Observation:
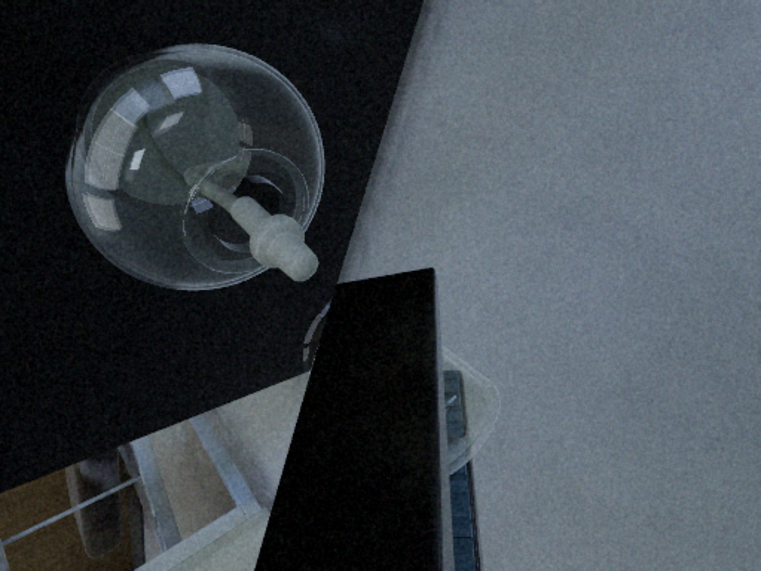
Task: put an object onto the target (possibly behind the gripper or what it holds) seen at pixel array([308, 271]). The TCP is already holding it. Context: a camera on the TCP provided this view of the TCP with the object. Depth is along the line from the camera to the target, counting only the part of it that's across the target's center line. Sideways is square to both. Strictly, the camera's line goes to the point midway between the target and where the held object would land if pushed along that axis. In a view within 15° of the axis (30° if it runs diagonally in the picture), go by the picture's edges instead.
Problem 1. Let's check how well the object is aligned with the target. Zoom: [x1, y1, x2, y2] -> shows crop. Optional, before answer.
[230, 200, 460, 430]
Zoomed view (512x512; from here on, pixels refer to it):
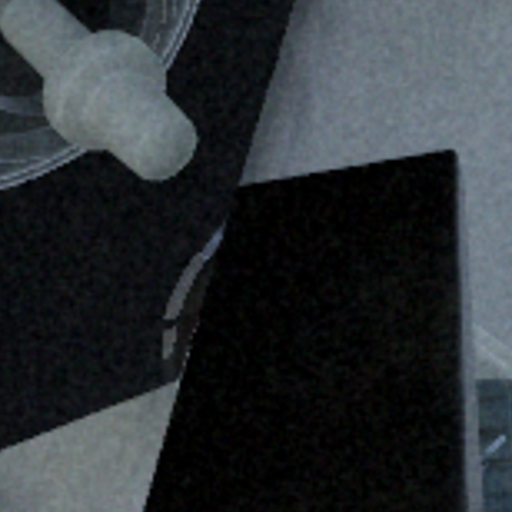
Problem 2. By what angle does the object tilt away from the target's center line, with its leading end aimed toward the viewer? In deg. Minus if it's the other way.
-15
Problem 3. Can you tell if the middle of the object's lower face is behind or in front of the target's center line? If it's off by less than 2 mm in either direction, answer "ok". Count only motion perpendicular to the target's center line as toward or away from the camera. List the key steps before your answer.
Leading end at (286, 306), target at (173, 157)
Gap along the axis ≈ 26.8 mm
Pushed straight on, it lands at (165, 185)
Its miss has a component of 14.0 px away from the viewer
Scale that way ≈ 4.63 px/mm
Offset = 14.0 / 4.63 = 3.0 mm
Answer: behind
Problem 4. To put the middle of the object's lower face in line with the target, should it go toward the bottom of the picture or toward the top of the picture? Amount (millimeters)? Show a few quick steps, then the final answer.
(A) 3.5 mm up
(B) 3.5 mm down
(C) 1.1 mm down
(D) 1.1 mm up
Leading end at (286, 306), target at (173, 157)
Gap along the axis ≈ 26.8 mm
Pushed straight on, it lands at (165, 185)
Its miss has a component of 25.8 px toward the bottom of the picture
Scale that way ≈ 7.33 px/mm
Offset = 25.8 / 7.33 = 3.5 mm
Answer: A
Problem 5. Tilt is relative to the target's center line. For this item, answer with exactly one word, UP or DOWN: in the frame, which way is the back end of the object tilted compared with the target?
UP
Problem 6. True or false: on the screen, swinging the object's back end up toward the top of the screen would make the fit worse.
True
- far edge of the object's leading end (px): (350, 365)
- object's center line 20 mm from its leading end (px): (385, 398)
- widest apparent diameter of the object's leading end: 284 px
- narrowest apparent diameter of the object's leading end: 195 px
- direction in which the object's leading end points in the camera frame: [-0.57, -0.40, 0.71]
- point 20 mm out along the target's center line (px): (264, 244)
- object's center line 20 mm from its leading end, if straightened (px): (398, 418)
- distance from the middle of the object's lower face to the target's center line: 4.6 mm
